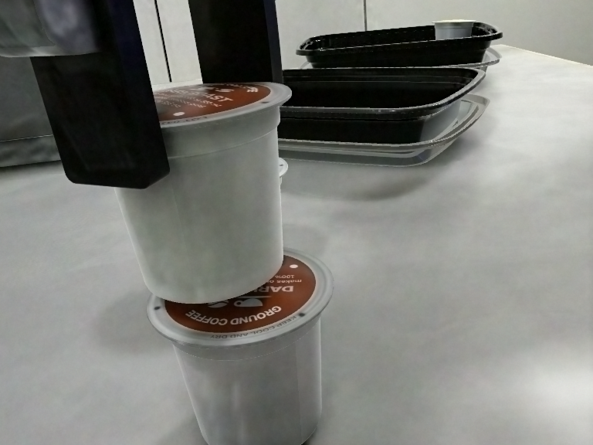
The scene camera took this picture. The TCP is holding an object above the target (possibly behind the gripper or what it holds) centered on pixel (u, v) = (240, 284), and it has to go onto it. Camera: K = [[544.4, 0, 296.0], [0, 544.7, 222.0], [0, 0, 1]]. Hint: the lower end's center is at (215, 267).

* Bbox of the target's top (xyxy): [159, 247, 320, 333]
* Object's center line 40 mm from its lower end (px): (188, 121)
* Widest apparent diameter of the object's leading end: 141 px
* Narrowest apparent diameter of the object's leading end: 63 px
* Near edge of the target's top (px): (249, 330)
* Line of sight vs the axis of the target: 60°
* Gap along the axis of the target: 5 mm
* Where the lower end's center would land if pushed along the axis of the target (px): (218, 284)
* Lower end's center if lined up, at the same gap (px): (237, 267)

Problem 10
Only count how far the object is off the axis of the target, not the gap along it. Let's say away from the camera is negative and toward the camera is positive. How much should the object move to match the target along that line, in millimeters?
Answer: +2 mm

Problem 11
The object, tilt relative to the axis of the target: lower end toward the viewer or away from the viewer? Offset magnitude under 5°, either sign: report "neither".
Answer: neither

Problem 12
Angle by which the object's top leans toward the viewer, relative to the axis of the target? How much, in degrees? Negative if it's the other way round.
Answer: -1
